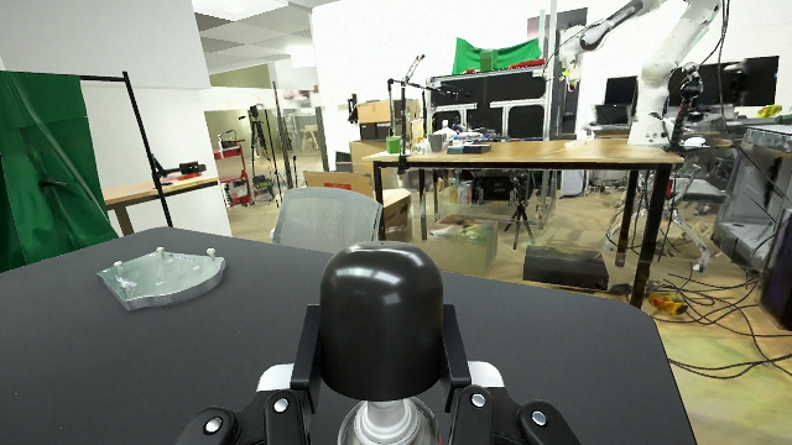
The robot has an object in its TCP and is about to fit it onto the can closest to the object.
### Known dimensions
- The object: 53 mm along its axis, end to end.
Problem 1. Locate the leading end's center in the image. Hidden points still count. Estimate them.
(381, 363)
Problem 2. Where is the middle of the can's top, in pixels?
(384, 395)
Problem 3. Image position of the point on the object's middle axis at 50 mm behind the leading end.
(382, 250)
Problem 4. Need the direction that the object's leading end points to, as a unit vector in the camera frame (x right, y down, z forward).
[-0.01, 1.00, 0.09]
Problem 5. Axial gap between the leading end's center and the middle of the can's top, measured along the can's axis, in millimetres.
22.4 mm
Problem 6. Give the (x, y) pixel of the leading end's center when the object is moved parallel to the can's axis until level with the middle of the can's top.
(385, 403)
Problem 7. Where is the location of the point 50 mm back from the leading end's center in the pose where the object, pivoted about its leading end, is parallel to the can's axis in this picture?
(371, 259)
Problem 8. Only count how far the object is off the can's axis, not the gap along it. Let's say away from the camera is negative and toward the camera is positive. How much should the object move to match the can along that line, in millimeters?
-4.7 mm
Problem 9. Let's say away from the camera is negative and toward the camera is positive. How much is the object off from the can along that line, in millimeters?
+4.7 mm
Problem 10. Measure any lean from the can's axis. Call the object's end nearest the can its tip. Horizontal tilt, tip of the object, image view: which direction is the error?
Left
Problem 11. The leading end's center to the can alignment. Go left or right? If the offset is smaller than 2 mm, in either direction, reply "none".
none
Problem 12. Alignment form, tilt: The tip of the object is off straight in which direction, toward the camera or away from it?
The tip is off straight by 13° toward the camera.
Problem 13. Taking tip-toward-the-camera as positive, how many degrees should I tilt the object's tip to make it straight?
-13 degrees
